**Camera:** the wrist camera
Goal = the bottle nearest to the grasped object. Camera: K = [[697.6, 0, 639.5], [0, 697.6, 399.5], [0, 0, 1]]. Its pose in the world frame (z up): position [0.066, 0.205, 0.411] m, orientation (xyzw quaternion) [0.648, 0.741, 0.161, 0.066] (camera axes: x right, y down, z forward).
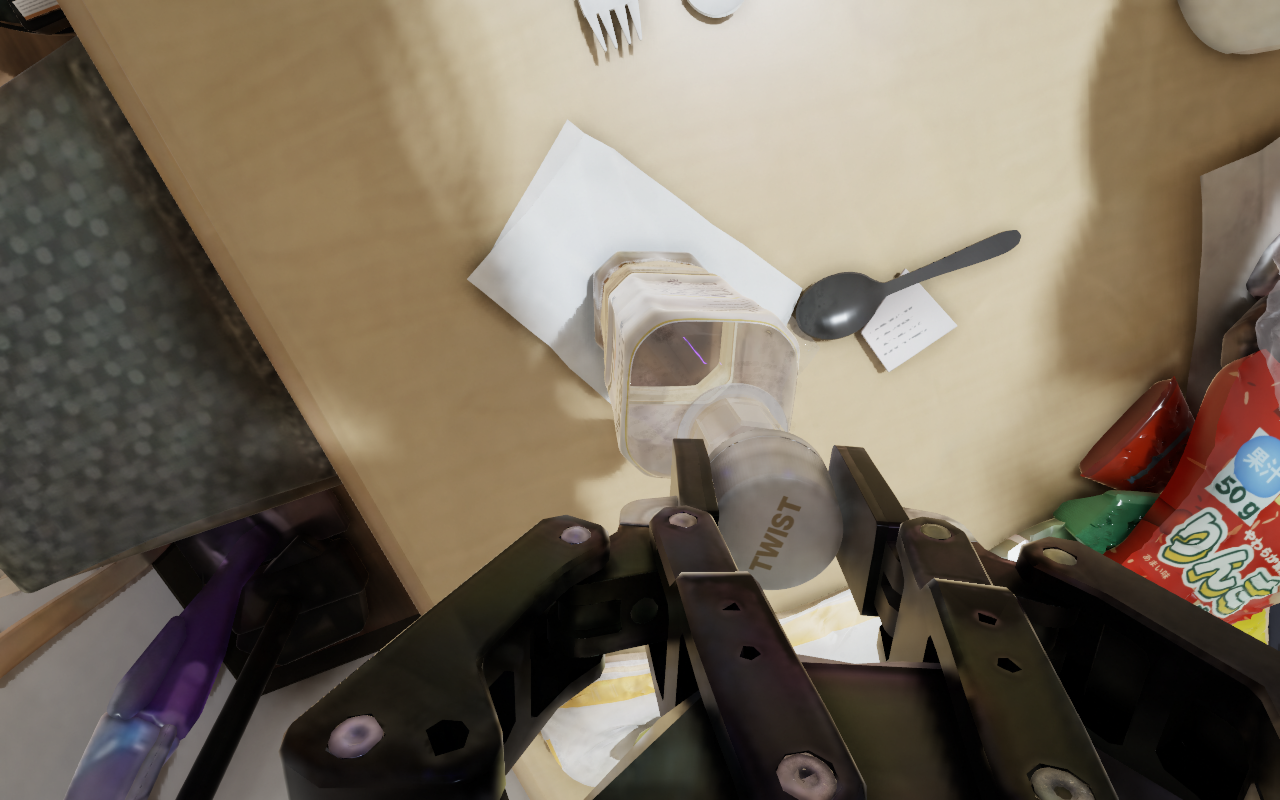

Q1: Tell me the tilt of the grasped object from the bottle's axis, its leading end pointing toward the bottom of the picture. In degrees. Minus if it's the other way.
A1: -2

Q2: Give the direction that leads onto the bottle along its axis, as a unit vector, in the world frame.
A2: [0.00, 0.00, -1.00]

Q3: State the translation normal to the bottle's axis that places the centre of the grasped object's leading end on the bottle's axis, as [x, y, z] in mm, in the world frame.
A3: [-0.2, 0.3, 0.0]

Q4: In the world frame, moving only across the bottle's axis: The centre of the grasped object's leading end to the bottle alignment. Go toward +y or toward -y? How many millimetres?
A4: 0.3 mm +y

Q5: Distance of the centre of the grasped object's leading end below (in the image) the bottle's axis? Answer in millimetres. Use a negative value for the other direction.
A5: 0.2

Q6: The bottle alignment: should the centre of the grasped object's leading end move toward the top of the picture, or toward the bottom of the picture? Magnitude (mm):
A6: 0.2 mm up

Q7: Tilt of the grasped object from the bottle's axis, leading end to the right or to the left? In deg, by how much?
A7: 8 degrees right

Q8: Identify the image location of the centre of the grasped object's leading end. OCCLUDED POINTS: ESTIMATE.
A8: (762,488)

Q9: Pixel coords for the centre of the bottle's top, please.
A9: (750,467)

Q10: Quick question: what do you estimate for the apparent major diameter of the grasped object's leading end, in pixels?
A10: 133

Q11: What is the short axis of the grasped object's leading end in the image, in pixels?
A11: 114

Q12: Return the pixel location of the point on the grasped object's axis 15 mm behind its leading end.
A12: (771,520)

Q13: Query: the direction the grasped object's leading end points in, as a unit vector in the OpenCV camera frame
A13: [0.02, -0.36, 0.93]

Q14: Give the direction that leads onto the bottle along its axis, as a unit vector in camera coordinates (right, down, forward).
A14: [-0.11, -0.32, 0.94]

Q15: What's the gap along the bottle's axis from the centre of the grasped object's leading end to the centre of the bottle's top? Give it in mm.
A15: 12.2 mm

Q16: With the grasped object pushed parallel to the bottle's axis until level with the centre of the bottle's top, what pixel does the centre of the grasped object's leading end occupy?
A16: (749,467)
